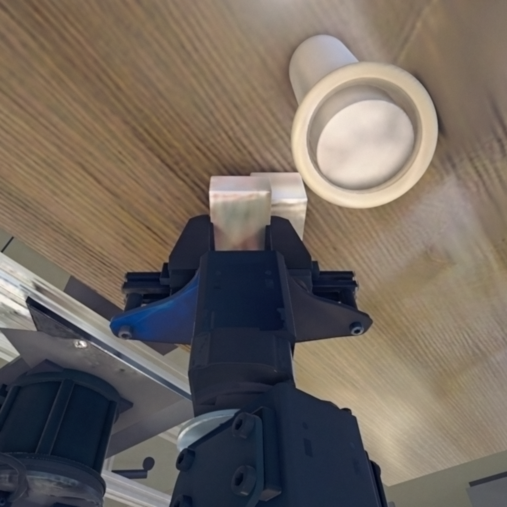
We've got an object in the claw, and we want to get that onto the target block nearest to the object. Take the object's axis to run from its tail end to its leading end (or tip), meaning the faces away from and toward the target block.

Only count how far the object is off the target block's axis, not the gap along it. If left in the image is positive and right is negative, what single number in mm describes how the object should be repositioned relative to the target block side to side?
-20.1 mm
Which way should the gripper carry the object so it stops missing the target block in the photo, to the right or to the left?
It should carry it to the right.
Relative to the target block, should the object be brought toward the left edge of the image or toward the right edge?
It should be brought toward the right edge.
